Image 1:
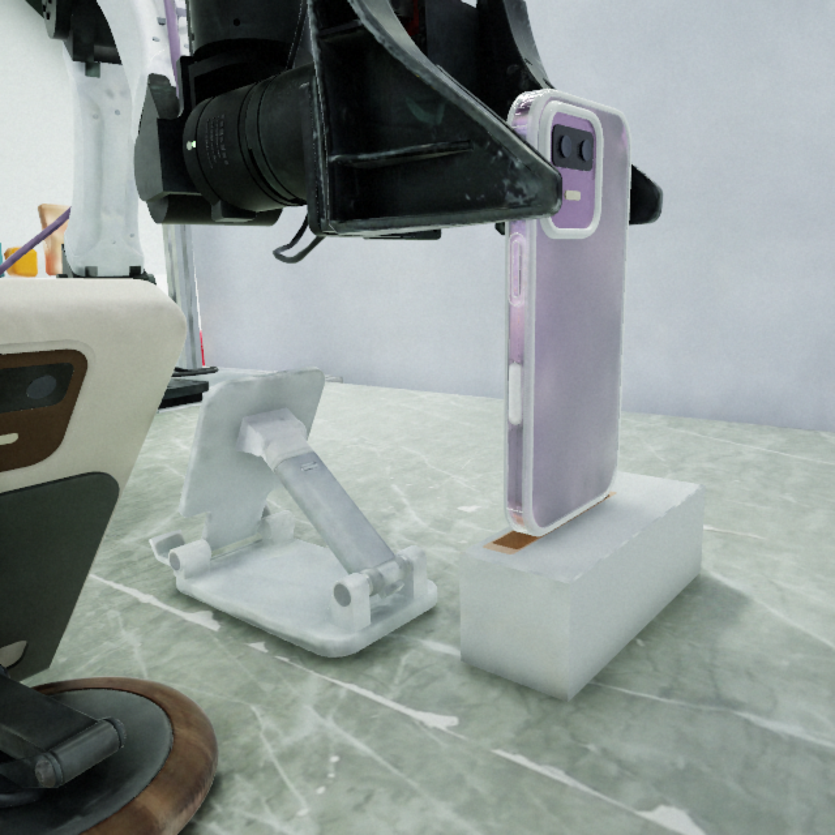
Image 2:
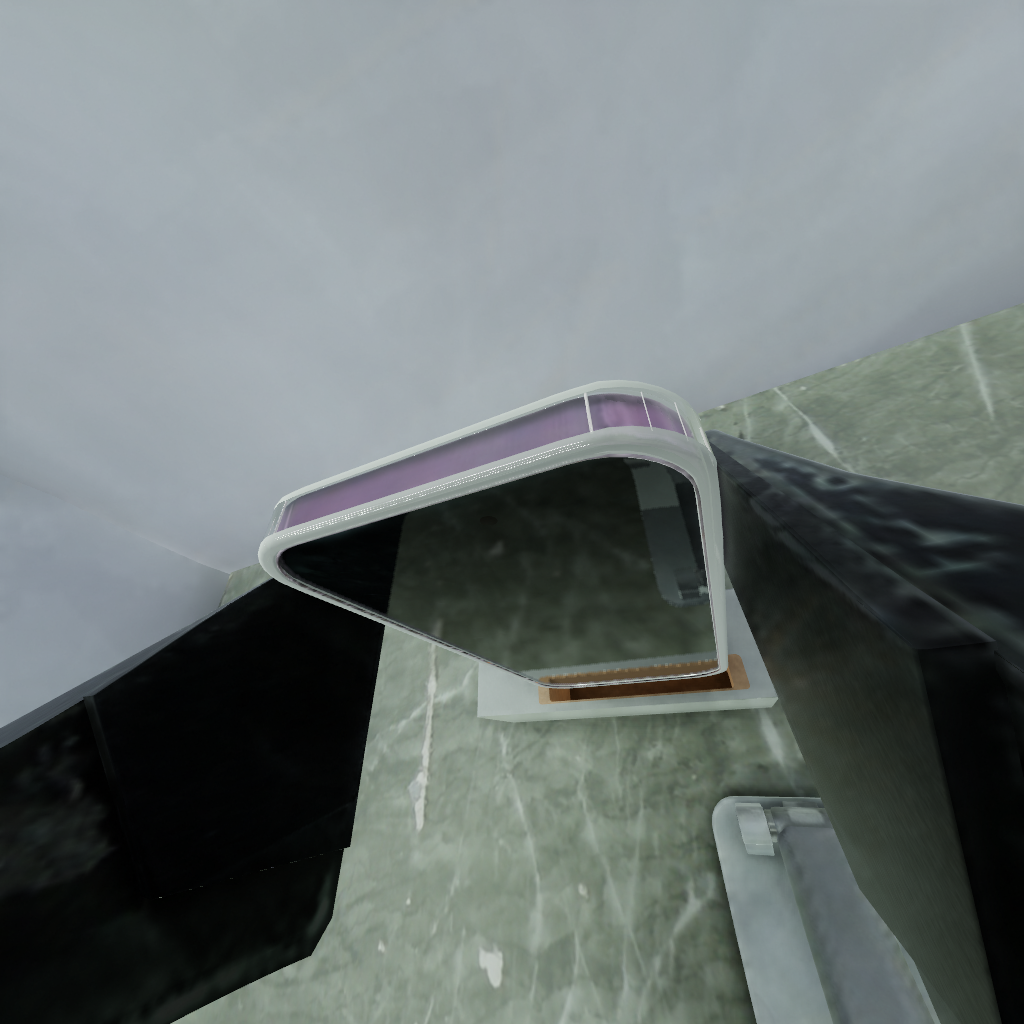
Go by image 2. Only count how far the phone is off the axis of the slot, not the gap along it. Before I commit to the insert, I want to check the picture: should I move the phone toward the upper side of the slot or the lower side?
Move it toward the lower side in the picture.
